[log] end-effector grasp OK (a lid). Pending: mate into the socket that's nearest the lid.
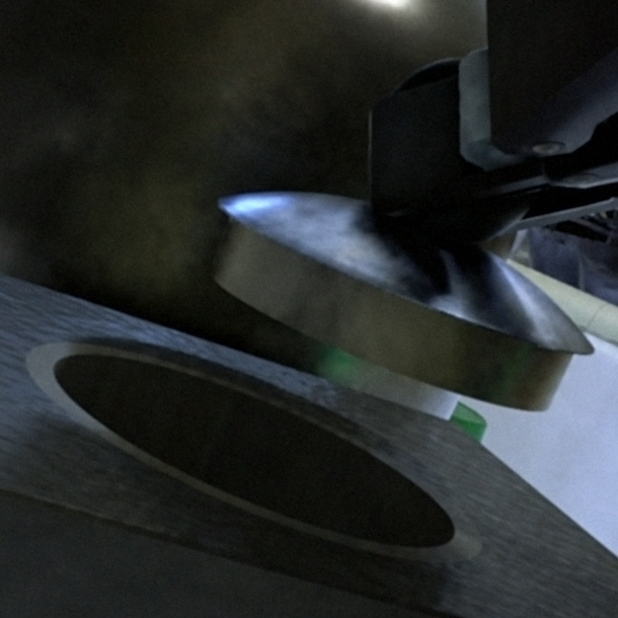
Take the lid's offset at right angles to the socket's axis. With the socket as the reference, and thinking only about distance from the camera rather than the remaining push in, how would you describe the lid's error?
Further from the camera than the target
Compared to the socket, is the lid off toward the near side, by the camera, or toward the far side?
Toward the far side, 28.0 mm.
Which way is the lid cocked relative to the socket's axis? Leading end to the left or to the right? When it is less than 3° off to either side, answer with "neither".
neither
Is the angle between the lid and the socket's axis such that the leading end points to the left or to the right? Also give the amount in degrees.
right, 1°
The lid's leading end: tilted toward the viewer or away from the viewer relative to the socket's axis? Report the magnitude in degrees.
0°
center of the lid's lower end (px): [378, 336]
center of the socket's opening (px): [255, 444]
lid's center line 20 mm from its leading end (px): [420, 236]
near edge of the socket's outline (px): [228, 493]
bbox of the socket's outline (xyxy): [53, 354, 454, 547]
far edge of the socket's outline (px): [275, 406]
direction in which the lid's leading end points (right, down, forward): [-0.35, 0.91, 0.23]
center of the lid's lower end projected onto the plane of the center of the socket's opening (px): [332, 442]
